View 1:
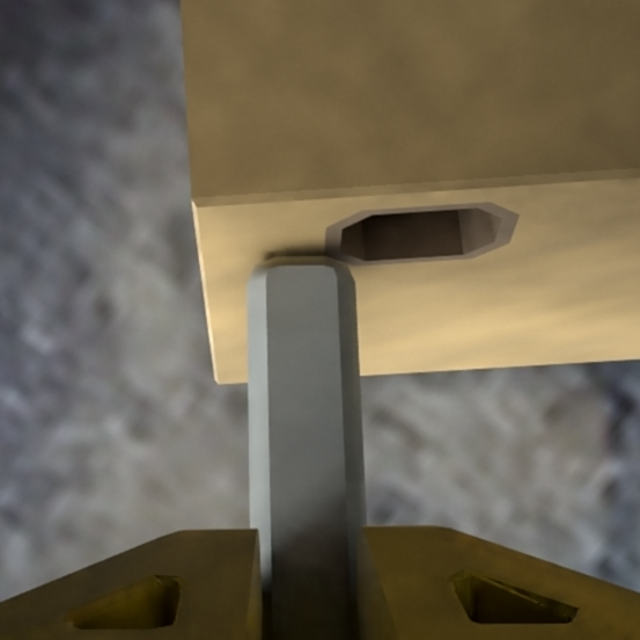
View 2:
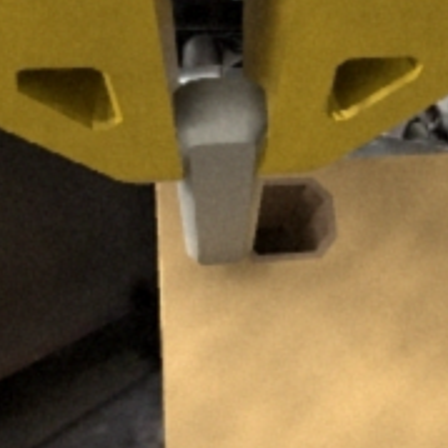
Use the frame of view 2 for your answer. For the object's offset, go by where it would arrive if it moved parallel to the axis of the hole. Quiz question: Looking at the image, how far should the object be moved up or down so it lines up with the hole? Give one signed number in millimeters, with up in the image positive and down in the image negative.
+3.5 mm

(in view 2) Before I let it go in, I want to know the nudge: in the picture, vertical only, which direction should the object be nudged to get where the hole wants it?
Up

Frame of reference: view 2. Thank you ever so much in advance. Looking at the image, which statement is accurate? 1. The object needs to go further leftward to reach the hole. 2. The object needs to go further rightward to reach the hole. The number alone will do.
2

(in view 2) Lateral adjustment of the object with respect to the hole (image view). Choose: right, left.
Right

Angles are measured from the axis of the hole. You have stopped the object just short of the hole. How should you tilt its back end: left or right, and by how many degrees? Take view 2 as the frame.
Right, 3°

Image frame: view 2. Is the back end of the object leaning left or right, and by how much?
Left, 3°

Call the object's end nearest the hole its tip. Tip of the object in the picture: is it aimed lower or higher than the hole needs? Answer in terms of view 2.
lower

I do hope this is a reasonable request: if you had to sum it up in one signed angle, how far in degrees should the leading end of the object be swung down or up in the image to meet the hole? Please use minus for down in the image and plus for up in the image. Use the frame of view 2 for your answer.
+3°
